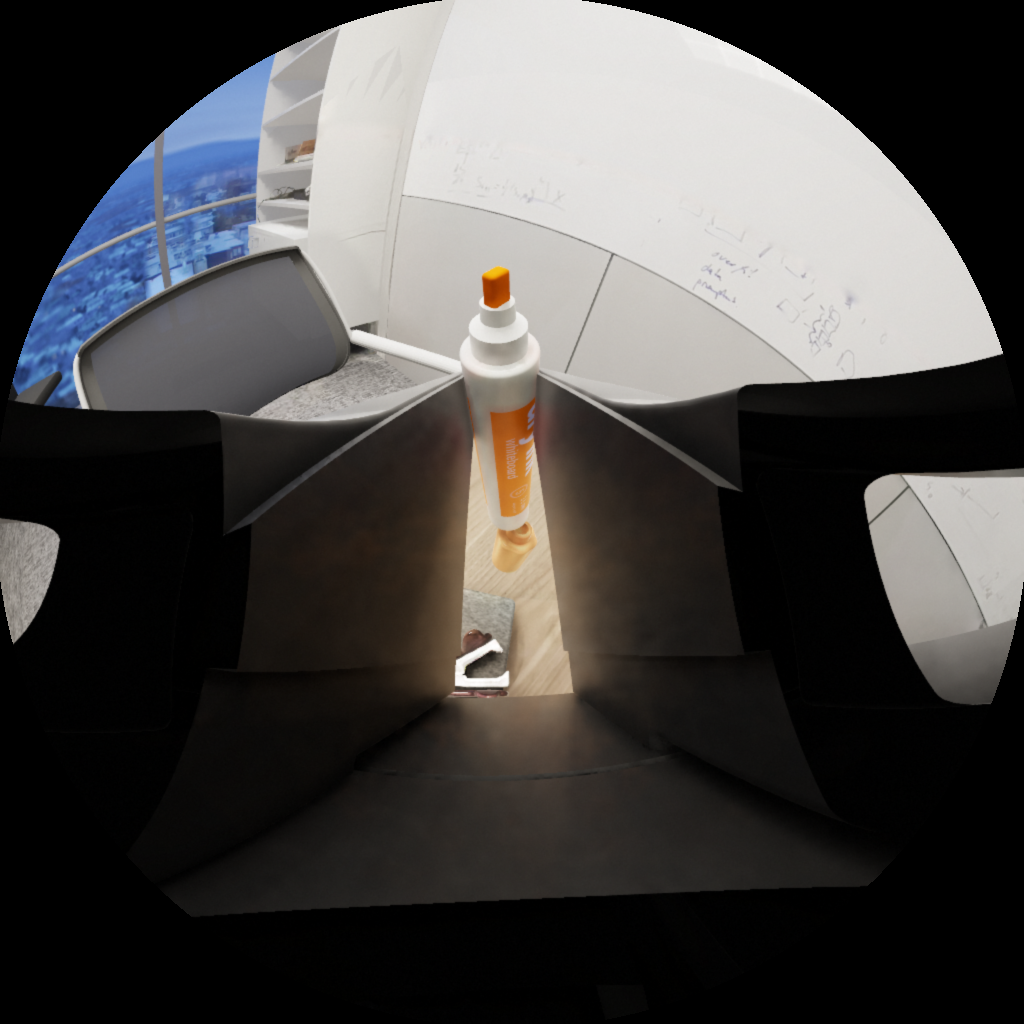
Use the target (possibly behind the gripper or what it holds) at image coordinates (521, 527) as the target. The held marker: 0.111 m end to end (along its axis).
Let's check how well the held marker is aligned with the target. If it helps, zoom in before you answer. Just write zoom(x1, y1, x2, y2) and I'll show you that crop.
zoom(430, 440, 570, 580)
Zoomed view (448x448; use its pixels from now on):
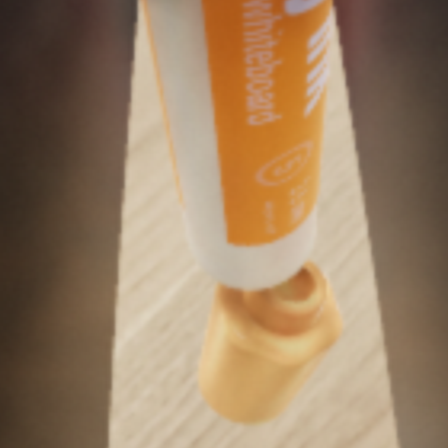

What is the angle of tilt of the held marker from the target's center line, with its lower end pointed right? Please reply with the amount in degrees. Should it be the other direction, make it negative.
+8

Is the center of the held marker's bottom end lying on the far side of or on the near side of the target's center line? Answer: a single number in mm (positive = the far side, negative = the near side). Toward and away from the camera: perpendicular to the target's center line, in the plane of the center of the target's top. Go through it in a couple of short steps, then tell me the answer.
Lower end at [251, 230], target at [292, 281]
Gap along the axis ≈ 6.4 mm
Pushed straight on, it lands at [240, 257]
Its miss has a component of 1.6 px to the far side
Scale that way ≈ 5.57 px/mm
Offset = 1.6 / 5.57 = 0.3 mm
=> +0.3

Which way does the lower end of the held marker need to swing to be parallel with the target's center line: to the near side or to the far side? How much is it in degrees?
near side, 20 degrees

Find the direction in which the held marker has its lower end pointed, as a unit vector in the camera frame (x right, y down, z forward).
[0.01, 0.38, 0.92]

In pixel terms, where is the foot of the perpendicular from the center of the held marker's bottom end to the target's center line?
[304, 254]
